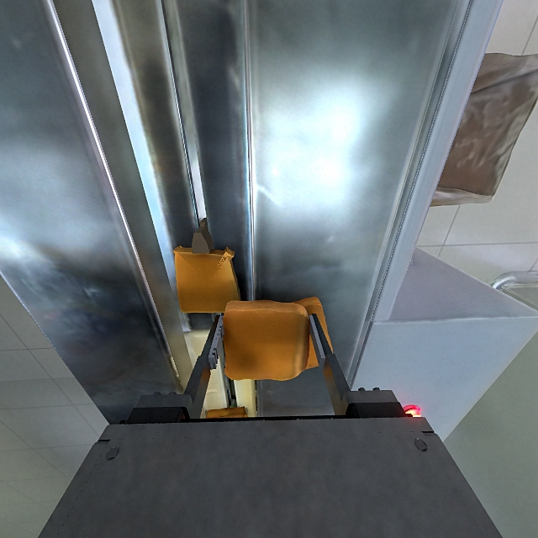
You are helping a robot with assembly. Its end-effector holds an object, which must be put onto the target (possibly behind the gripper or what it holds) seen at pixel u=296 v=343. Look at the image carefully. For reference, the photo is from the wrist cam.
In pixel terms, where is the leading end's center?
(266, 338)
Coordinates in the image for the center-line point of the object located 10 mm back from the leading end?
(266, 346)
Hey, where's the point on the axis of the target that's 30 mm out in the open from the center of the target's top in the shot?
(302, 370)
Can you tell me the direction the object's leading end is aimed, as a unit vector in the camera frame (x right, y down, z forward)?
[-0.02, -0.48, 0.88]
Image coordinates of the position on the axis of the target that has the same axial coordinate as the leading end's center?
(297, 347)
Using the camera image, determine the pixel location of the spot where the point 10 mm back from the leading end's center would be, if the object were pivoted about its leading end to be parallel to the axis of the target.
(267, 346)
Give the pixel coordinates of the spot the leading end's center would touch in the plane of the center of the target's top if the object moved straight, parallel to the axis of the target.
(266, 334)
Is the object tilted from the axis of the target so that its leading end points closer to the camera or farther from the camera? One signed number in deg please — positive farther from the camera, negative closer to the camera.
0
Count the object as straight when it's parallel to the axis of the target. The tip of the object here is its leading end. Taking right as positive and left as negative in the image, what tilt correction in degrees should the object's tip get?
-2°
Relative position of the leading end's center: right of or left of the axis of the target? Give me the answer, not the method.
Left
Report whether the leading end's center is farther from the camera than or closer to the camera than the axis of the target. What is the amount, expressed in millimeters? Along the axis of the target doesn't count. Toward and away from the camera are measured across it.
Closer, 19.4 mm
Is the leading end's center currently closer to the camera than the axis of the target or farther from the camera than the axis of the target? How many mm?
Closer, 19.4 mm
